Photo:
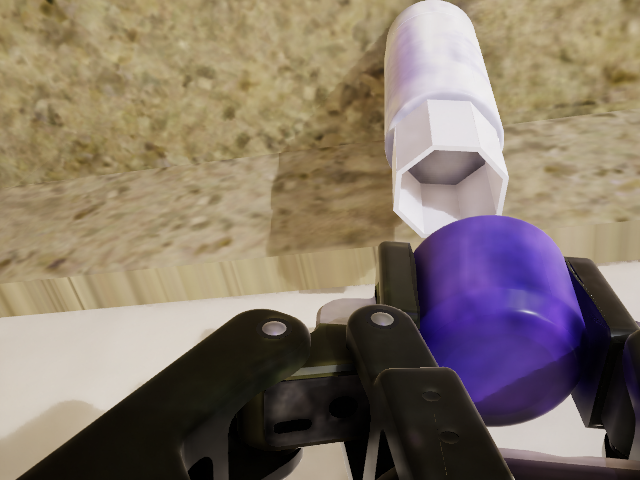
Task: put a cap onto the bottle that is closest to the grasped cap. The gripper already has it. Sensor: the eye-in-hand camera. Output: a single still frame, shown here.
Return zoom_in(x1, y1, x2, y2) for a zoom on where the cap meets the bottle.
zoom_in(290, 70, 640, 420)
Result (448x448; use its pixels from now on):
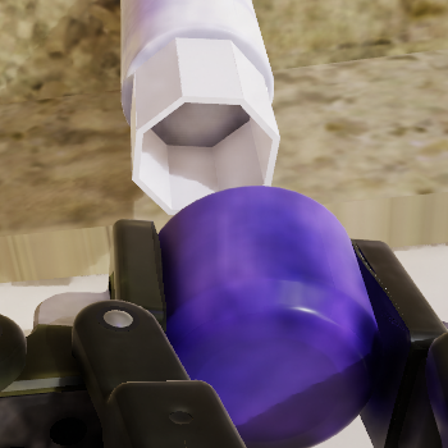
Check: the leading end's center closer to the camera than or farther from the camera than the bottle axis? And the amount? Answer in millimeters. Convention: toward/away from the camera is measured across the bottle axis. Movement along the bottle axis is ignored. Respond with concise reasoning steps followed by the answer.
Leading end at (247, 266), bottle at (205, 158)
Gap along the axis ≈ 33.8 mm
Pushed straight on, it lands at (228, 164)
Its miss has a component of 9.6 px farther from the camera
Scale that way ≈ 4.03 px/mm
Offset = 9.6 / 4.03 = 2.4 mm
Final answer: farther, 2.4 mm
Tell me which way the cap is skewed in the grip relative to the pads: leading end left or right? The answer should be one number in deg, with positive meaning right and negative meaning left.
0
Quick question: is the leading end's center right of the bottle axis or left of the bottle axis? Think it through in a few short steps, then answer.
Leading end at (247, 266), bottle at (205, 158)
Gap along the axis ≈ 33.8 mm
Pushed straight on, it lands at (228, 164)
Its miss has a component of 21.9 px right
Scale that way ≈ 4.89 px/mm
Offset = 21.9 / 4.89 = 4.5 mm
Final answer: right
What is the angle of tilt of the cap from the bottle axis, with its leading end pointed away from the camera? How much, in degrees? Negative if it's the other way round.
1
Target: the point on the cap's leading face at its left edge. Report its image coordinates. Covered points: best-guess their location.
(147, 280)
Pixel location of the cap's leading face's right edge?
(351, 250)
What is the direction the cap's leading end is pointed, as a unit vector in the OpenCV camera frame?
[0.07, -0.57, 0.82]
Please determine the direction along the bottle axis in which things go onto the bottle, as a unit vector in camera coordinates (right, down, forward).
[0.07, -0.58, 0.81]
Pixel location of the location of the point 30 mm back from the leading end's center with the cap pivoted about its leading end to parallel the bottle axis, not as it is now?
(269, 388)
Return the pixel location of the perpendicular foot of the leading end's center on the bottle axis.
(220, 259)
